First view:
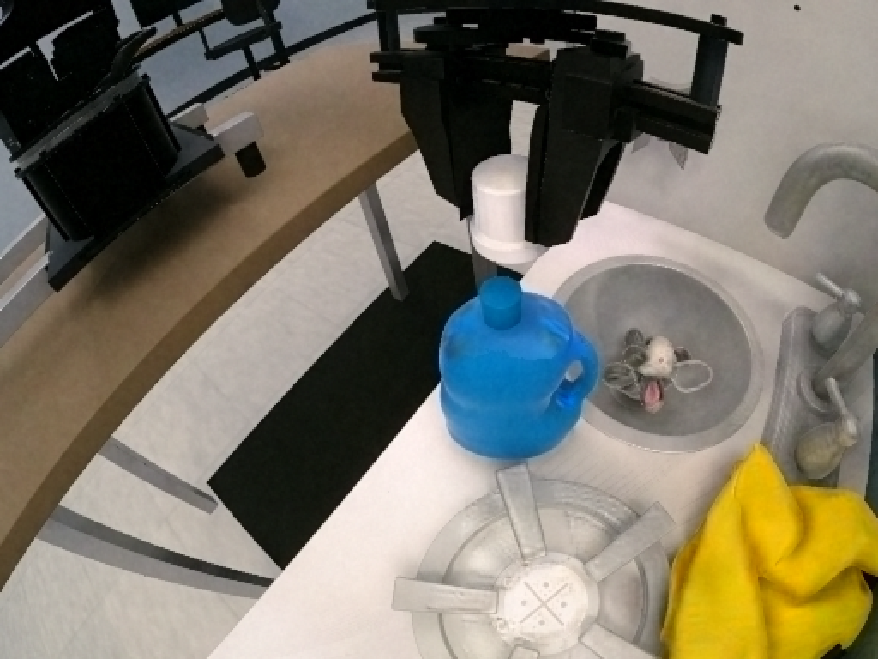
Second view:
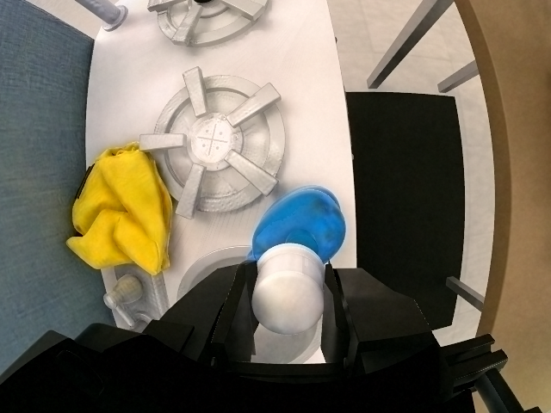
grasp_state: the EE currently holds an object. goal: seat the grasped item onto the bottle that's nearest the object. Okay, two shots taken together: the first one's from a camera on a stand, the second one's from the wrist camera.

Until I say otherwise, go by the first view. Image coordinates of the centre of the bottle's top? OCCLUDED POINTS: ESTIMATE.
(500, 291)
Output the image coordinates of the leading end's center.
(513, 235)
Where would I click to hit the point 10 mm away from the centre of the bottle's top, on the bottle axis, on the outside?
(499, 270)
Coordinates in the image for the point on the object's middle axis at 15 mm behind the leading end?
(509, 196)
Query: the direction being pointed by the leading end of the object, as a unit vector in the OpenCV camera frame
[0.18, 0.58, 0.79]
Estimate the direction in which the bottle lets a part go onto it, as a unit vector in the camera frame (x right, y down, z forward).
[0.16, 0.61, 0.78]
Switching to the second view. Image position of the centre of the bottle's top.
(301, 251)
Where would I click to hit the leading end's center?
(289, 277)
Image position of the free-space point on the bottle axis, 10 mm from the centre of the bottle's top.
(301, 257)
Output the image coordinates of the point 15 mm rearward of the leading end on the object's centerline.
(288, 293)
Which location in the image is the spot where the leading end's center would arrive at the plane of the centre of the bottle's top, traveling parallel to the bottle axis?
(291, 256)
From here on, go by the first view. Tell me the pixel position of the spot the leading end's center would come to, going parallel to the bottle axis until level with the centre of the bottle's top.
(515, 291)
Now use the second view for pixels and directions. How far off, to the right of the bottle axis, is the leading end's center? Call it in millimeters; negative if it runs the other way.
-4.6
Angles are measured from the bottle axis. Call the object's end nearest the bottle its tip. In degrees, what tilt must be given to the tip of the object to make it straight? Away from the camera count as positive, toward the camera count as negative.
-2°
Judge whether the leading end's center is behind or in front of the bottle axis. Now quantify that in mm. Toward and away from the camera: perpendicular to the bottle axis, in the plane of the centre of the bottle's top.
behind, 2.5 mm
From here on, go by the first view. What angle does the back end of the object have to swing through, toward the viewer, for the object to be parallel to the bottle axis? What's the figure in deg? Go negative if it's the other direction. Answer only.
-2
